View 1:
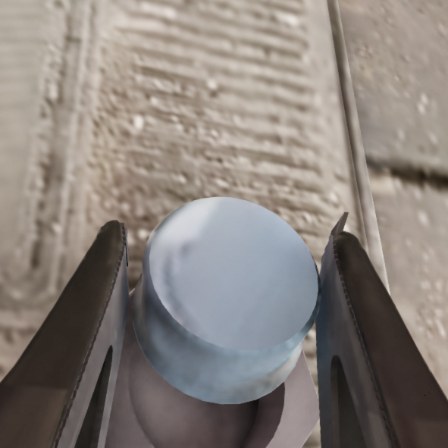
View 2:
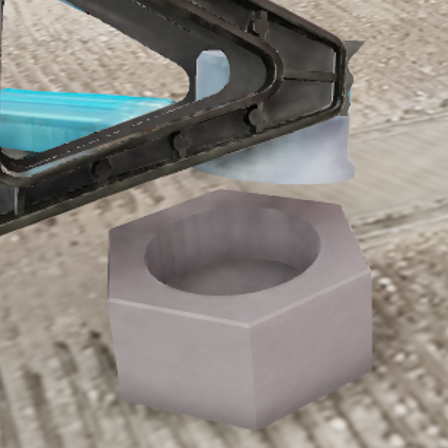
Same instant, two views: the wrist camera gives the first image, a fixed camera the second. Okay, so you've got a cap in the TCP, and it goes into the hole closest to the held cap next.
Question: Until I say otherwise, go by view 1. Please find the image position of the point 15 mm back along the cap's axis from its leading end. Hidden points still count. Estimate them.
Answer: (234, 280)
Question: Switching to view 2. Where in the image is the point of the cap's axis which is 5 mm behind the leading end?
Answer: (273, 142)
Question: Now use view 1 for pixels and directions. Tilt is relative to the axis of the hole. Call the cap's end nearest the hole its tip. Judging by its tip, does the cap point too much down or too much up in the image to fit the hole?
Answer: down
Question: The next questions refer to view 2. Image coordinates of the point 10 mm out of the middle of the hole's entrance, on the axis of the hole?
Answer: (228, 201)
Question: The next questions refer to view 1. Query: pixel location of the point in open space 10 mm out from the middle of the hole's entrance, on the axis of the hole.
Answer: (229, 373)
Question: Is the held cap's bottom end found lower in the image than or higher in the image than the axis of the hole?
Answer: Higher
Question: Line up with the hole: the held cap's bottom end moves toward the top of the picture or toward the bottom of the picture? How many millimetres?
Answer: 11.0 mm down
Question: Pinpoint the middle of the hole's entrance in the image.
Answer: (210, 378)
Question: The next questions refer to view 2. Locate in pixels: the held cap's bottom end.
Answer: (271, 167)
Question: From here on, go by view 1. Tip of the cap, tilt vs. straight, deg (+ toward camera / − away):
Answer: -6°
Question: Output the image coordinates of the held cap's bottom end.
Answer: (218, 315)
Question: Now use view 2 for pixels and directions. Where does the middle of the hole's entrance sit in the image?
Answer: (232, 247)
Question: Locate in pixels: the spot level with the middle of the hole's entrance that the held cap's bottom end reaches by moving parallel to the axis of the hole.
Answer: (274, 228)
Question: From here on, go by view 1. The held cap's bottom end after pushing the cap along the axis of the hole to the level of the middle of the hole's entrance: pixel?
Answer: (194, 327)
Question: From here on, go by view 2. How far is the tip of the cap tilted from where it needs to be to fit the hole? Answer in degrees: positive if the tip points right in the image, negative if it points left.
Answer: -8°
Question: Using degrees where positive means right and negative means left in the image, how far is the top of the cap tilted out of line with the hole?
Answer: 8°
